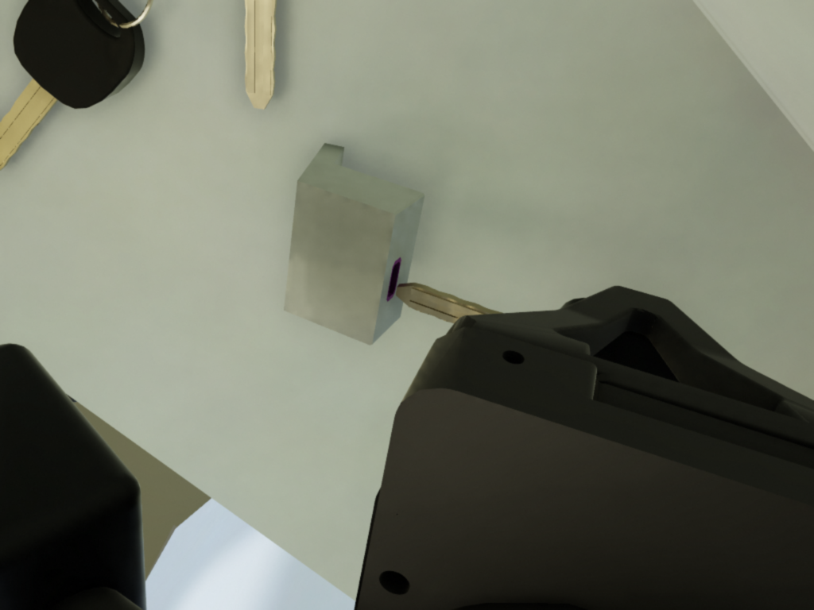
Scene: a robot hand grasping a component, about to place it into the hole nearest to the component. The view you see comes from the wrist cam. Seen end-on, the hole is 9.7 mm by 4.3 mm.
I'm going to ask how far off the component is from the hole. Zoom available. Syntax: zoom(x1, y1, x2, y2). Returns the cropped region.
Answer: zoom(370, 230, 490, 350)
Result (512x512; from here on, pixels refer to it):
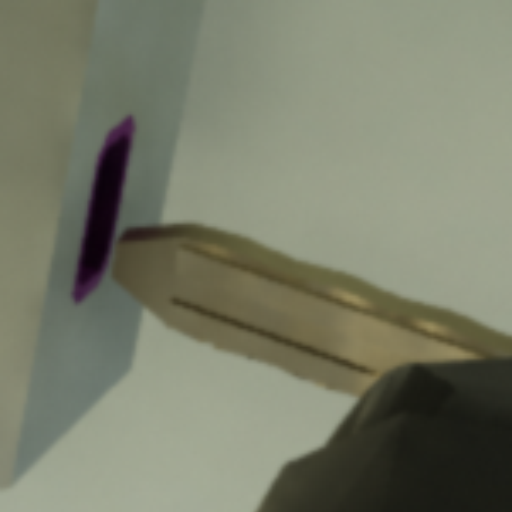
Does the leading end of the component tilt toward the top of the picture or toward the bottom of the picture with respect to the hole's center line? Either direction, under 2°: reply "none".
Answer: none
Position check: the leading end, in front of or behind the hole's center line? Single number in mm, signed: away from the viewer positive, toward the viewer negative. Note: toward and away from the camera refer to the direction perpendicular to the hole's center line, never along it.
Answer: 1.9
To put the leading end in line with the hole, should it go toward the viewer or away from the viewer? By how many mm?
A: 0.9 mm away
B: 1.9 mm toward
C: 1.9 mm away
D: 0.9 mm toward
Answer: B
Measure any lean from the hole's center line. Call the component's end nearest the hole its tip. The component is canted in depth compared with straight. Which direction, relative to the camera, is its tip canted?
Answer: Toward the camera
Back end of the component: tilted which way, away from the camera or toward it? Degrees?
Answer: Away from the camera, 4.3°
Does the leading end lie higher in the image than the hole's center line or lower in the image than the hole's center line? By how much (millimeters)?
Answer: lower, 2.1 mm
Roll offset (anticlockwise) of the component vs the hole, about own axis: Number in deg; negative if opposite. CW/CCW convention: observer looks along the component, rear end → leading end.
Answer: 11.7
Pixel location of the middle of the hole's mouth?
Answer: [103, 210]
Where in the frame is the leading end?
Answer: [118, 252]
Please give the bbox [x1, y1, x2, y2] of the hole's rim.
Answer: [79, 134, 128, 284]
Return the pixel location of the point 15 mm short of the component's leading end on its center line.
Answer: [346, 335]
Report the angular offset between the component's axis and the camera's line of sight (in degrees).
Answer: 77.0°
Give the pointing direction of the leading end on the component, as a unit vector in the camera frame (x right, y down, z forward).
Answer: [-0.92, -0.34, 0.21]
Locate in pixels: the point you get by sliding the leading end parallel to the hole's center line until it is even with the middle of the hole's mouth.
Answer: [100, 246]
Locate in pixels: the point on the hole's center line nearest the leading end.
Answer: [121, 217]
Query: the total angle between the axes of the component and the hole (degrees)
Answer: 4.3°
